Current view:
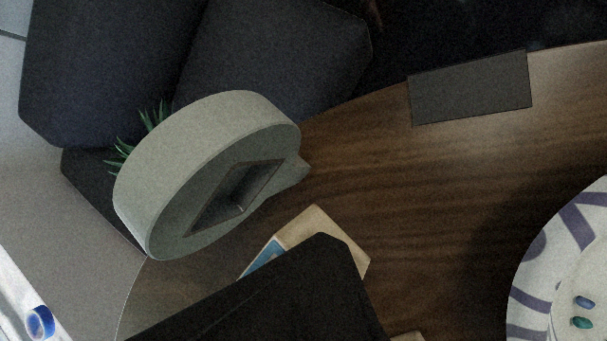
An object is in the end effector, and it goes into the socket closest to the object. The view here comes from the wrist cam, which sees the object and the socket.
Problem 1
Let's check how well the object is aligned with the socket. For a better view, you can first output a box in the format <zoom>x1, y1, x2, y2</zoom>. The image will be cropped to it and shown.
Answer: <zoom>150, 120, 360, 330</zoom>
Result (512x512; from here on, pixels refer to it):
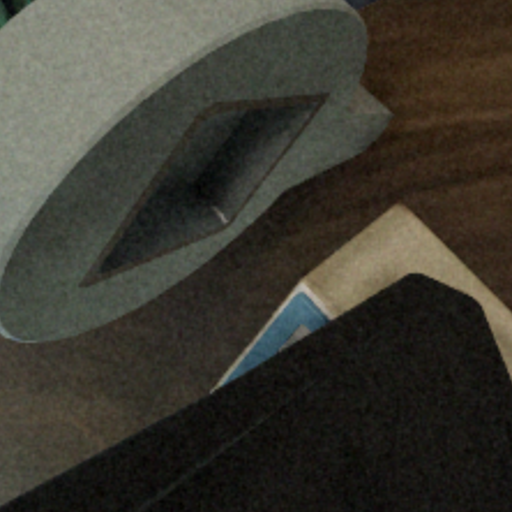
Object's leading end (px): (305, 295)
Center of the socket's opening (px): (218, 180)
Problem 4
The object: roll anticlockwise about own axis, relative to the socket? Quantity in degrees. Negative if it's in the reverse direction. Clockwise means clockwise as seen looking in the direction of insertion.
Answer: 10
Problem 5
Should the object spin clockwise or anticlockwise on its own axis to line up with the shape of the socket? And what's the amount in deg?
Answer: 10° clockwise
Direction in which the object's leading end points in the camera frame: [-0.71, -0.67, 0.21]
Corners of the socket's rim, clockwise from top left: (202, 115), (319, 102), (229, 222), (93, 277)
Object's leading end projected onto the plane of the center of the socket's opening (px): (210, 193)
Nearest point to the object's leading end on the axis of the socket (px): (315, 282)
